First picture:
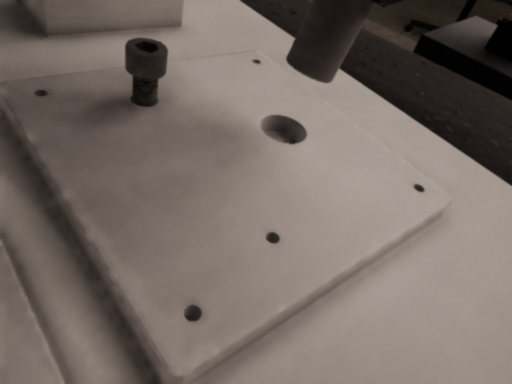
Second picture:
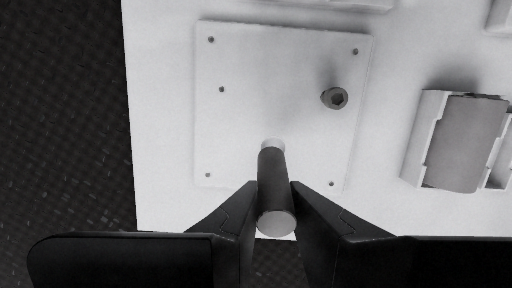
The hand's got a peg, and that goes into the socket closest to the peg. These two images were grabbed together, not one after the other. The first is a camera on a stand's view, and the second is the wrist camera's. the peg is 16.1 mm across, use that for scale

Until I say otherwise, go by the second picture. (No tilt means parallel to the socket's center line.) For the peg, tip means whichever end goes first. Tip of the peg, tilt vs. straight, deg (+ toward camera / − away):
13°

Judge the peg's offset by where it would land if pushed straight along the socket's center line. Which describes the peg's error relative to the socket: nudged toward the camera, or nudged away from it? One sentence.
It's nudged toward the camera.

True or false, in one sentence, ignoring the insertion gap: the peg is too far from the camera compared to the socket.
False, it is not too far from the camera.

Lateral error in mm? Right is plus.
-3 mm

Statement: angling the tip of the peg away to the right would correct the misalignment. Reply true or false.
false
